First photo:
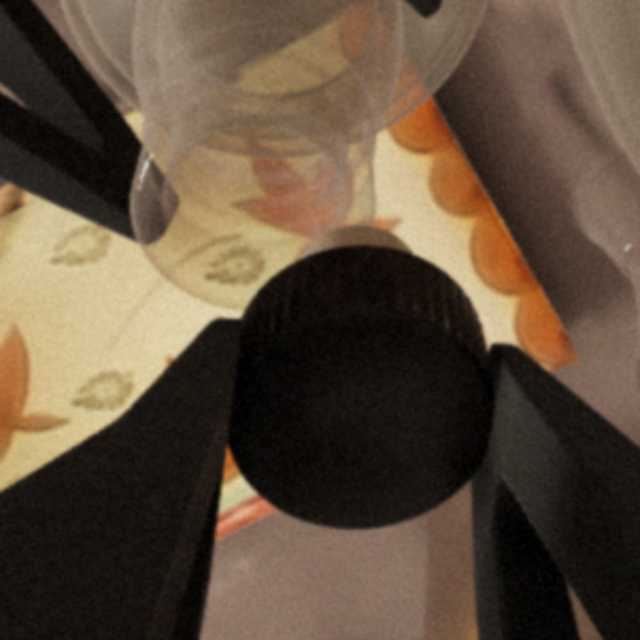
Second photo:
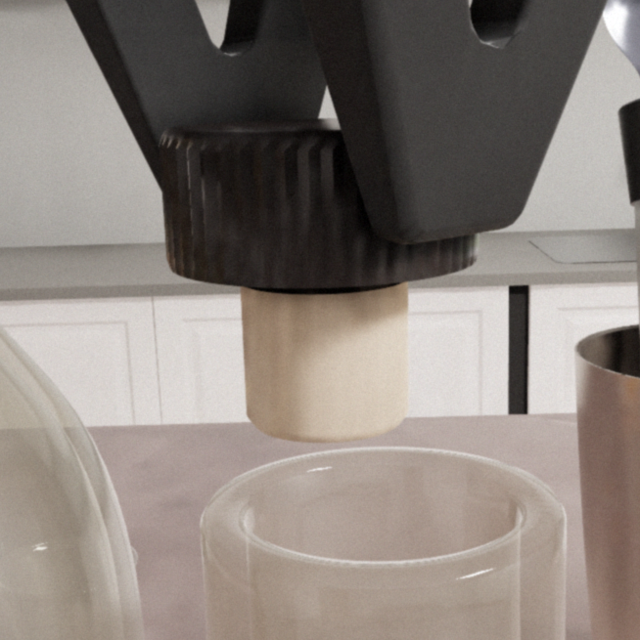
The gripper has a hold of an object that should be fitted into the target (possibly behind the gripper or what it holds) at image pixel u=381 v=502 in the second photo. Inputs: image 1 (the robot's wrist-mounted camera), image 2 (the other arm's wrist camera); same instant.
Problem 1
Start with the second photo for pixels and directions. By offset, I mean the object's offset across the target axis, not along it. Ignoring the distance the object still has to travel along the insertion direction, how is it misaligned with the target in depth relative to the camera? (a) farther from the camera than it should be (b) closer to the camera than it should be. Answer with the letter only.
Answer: a
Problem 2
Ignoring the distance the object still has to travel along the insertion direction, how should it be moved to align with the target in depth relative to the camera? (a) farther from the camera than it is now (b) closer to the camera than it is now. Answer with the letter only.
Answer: b
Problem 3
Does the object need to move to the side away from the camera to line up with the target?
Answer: No
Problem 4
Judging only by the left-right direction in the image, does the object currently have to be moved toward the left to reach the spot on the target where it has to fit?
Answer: No
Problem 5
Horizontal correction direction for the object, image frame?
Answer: right
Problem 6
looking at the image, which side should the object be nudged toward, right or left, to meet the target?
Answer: right
